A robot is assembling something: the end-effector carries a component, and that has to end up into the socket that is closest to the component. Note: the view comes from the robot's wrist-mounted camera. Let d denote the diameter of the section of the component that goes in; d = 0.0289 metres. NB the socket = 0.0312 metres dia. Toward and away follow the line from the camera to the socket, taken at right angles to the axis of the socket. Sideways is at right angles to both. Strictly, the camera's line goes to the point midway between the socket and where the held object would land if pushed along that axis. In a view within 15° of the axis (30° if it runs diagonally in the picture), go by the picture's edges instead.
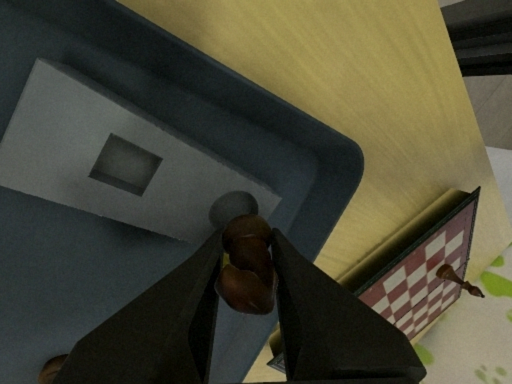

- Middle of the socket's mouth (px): [234, 214]
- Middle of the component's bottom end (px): [246, 232]
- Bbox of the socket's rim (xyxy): [208, 190, 258, 235]
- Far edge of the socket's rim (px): [244, 231]
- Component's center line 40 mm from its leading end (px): [257, 296]
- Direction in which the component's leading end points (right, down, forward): [-0.16, -0.50, 0.85]
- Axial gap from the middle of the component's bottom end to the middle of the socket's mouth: 10.5 mm
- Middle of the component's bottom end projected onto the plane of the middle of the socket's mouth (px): [240, 223]
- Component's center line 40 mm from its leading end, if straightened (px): [278, 287]
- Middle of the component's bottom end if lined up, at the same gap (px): [239, 223]

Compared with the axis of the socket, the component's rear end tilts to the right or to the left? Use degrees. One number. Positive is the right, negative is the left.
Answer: -13

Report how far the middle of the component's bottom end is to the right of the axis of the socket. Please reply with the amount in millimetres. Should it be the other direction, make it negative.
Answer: +0.5

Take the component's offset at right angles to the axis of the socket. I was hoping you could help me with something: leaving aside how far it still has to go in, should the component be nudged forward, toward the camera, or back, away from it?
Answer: forward

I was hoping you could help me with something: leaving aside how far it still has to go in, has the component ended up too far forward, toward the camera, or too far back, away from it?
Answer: back
